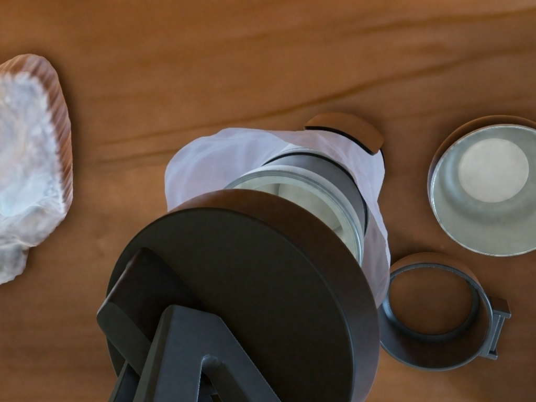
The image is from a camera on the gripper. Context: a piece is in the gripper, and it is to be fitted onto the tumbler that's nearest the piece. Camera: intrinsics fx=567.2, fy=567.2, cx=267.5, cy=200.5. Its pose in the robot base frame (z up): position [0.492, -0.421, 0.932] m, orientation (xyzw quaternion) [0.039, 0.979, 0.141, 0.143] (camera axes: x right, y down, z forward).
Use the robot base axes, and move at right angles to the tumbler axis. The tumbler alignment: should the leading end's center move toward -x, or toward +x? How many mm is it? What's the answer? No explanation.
13.4 mm +x
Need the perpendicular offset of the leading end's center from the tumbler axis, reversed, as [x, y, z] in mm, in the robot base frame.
[13.4, 10.5, 0.0]
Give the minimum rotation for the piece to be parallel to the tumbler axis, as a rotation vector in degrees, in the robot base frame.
[-7, -7, 0]
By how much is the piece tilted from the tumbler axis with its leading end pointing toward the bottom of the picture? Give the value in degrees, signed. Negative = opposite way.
6.4
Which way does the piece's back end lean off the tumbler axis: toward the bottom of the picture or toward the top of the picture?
up
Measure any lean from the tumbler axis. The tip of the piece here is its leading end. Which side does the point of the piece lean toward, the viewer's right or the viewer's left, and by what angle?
The viewer's right, 8.0°
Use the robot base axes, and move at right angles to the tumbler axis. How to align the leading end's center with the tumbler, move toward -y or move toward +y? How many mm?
10.5 mm +y
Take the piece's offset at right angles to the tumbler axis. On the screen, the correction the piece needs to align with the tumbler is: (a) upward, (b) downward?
(b) downward
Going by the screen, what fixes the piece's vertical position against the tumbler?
Bring it lower
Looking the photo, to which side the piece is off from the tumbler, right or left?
Right
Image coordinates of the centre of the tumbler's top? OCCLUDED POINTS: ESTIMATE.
(277, 251)
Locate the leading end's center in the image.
(246, 321)
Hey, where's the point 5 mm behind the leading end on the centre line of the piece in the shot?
(238, 328)
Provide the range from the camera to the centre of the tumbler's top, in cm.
23.7 cm
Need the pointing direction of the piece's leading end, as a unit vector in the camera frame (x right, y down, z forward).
[0.40, -0.16, 0.90]
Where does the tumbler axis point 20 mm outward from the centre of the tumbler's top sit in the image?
(264, 270)
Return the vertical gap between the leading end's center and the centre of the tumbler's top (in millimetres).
79.4
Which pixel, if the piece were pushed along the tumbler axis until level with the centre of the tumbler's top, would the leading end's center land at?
(306, 227)
